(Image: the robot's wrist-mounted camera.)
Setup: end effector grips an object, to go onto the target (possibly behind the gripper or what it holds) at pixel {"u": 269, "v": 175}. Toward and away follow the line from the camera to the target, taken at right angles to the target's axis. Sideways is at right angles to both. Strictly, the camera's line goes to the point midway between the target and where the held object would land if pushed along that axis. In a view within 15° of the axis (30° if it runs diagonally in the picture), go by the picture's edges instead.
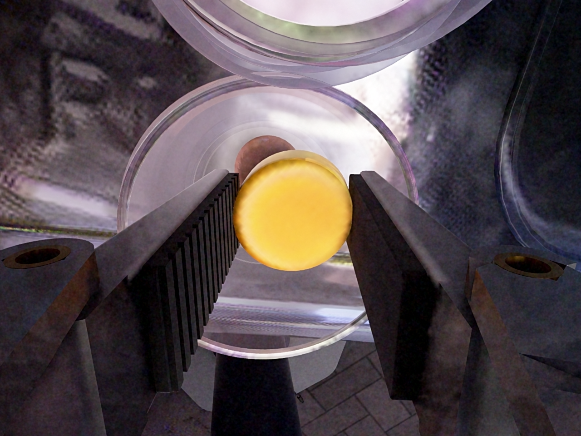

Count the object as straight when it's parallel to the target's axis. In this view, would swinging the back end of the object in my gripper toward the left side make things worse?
Yes
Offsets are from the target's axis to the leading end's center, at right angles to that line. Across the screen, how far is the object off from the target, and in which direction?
3.9 mm to the right
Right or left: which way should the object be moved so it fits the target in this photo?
left
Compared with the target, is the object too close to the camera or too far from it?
Too far
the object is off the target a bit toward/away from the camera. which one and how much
away, 4.6 mm
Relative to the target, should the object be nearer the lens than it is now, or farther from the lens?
Nearer
